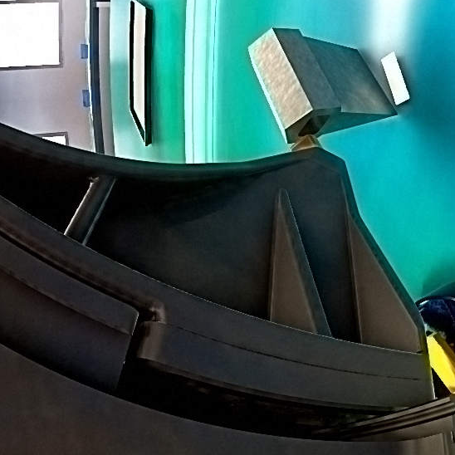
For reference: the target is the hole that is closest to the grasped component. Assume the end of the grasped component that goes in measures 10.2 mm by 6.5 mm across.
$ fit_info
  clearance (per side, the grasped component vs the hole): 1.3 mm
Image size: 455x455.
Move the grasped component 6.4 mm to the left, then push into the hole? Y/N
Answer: No. That move goes the wrong way. Swing the grasped component's back end 6° to the left, pivoting on its leading end. Turn it 35° anticlockwise, as seen from its back end. Move the grasped component 6.4 mm to the right. Then guide it straight in.

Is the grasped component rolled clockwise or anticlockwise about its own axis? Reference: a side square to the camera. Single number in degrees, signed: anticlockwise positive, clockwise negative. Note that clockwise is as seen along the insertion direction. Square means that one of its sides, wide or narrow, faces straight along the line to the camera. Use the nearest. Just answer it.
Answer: +16

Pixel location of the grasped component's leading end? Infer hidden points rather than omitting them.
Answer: [301, 141]

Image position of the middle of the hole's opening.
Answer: [313, 126]

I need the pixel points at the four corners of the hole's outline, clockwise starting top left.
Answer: [311, 116], [332, 114], [315, 134], [295, 137]

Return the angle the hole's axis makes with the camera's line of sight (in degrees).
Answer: 66°

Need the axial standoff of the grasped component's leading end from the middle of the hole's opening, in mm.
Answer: 3.3 mm

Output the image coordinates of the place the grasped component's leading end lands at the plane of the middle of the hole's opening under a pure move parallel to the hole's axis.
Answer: [297, 133]
